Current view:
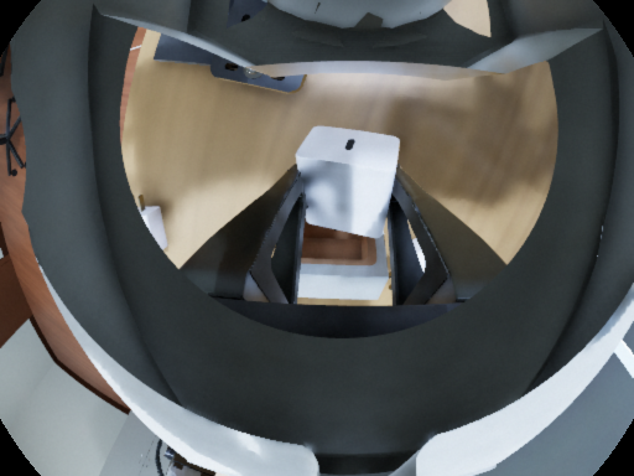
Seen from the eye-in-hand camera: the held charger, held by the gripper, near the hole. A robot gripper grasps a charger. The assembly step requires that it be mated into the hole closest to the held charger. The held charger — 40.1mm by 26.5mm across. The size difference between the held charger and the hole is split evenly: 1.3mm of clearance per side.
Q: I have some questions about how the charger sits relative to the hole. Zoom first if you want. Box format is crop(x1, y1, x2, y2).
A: crop(230, 120, 420, 310)
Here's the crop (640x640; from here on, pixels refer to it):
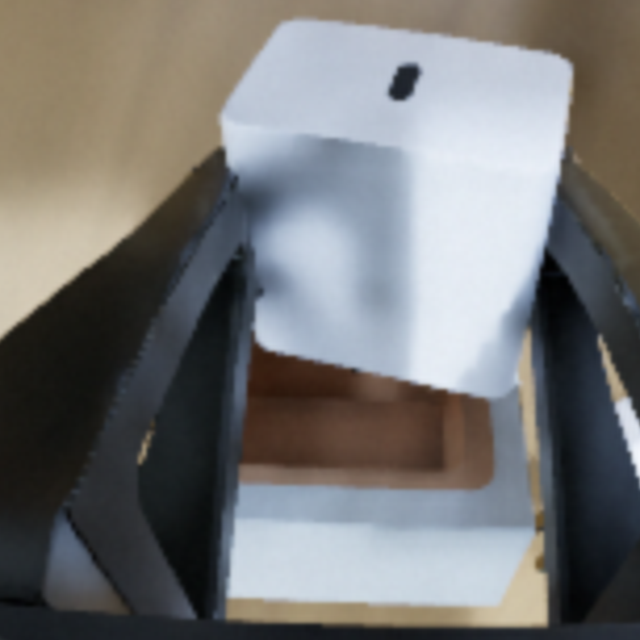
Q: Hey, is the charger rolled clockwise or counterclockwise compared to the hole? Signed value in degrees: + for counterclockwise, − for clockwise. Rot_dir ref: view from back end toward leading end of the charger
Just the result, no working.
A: -15
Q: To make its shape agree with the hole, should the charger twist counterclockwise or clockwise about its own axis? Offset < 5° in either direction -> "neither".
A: counterclockwise
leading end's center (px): (396, 373)
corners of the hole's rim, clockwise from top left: (223, 327), (456, 335), (466, 472), (205, 463)
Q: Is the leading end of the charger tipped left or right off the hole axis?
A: right
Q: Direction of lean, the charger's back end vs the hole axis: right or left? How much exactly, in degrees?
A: 3° left
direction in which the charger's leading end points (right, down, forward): [0.07, 0.58, 0.81]
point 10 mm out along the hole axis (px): (339, 360)
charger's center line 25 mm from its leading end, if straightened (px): (408, 272)
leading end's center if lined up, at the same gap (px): (338, 384)
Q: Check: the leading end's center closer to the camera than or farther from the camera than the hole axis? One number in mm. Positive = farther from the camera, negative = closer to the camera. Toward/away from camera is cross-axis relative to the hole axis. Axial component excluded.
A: 3.5
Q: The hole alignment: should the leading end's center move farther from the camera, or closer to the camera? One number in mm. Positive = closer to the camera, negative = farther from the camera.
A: 3.5
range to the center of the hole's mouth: 14.6 cm
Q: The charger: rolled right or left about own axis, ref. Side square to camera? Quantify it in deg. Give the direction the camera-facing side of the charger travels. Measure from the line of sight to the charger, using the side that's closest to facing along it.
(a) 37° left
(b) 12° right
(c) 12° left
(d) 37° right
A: c
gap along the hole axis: 3.3 mm
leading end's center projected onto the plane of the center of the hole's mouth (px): (394, 384)
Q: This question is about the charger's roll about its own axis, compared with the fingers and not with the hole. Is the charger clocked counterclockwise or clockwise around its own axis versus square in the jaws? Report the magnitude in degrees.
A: 15° clockwise
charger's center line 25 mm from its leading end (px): (399, 271)
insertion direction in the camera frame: [0.02, 0.58, 0.82]
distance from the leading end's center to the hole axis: 10.2 mm
